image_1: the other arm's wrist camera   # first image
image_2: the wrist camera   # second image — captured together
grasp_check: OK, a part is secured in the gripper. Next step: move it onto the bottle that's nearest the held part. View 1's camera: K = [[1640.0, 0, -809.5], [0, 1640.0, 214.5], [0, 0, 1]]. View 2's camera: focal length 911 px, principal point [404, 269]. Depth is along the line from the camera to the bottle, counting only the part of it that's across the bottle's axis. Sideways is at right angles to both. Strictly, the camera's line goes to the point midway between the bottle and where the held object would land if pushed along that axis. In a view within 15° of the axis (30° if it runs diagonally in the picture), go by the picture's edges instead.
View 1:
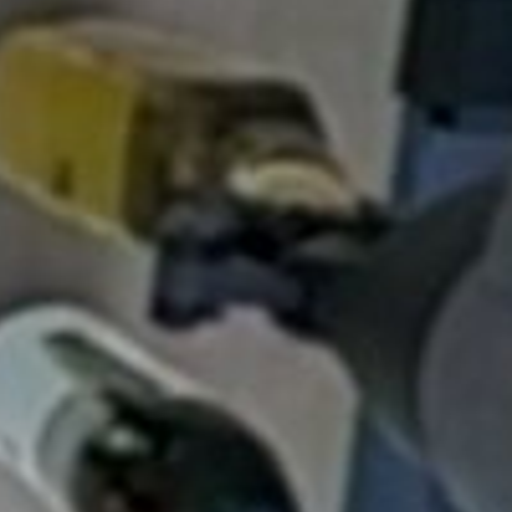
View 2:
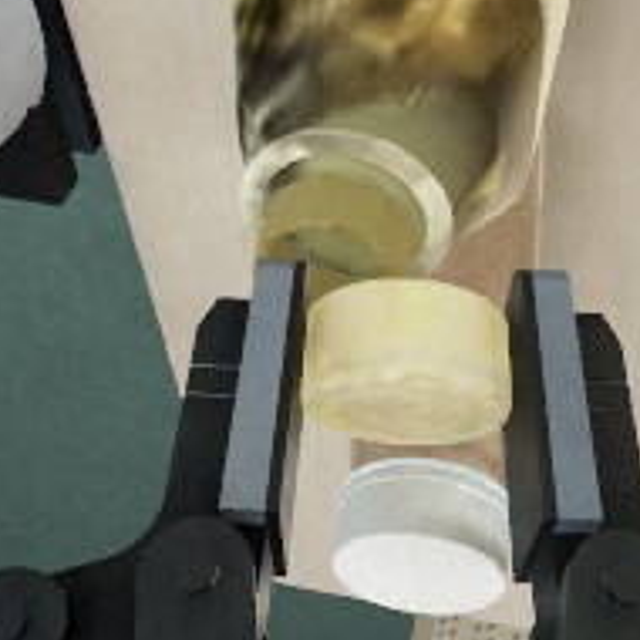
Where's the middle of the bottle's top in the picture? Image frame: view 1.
[313, 204]
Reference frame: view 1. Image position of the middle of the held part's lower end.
[281, 213]
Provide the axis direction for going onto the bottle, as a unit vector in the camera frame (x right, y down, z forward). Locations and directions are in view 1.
[0.02, -0.27, 0.96]
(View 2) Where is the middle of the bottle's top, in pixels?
[327, 277]
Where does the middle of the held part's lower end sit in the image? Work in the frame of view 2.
[405, 322]
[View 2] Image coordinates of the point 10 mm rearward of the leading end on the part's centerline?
[403, 386]
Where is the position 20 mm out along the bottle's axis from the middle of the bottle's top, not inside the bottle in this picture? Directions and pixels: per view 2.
[292, 380]
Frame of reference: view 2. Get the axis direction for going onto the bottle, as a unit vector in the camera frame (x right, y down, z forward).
[0.18, -0.72, 0.67]
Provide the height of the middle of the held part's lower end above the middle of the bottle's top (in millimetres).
6.8
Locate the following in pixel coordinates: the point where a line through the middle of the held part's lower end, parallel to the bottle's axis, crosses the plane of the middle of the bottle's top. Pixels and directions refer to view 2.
[413, 289]
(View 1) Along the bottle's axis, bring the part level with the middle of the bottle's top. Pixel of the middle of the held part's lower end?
[267, 206]
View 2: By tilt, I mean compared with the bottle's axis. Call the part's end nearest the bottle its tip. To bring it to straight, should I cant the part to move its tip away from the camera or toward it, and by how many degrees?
Tip away from the camera, 12°
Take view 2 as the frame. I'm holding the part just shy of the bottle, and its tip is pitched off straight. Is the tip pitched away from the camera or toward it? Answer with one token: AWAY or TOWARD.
TOWARD
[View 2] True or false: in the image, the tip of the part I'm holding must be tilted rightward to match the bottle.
True
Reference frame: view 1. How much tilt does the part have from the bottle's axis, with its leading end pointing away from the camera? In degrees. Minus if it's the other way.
13
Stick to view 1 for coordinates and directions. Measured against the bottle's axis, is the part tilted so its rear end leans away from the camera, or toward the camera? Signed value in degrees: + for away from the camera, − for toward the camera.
-13
